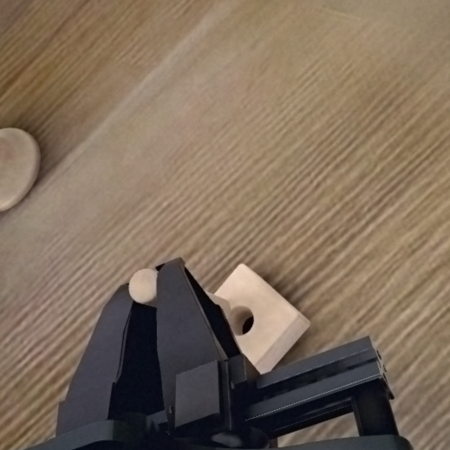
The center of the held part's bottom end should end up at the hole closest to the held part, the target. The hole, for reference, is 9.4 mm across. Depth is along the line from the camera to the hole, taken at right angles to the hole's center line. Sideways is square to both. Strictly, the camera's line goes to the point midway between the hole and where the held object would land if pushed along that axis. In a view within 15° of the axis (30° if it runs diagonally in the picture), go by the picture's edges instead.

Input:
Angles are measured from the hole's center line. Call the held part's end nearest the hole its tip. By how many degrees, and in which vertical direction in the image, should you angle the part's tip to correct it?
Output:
4° down
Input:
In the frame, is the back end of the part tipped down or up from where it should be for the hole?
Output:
down
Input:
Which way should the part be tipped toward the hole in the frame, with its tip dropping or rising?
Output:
dropping
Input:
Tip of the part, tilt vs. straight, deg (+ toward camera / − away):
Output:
-3°
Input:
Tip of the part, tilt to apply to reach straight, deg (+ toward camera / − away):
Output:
3°
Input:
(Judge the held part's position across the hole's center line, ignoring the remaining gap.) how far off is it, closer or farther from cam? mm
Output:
farther, 6 mm
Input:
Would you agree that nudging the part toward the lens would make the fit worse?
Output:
No
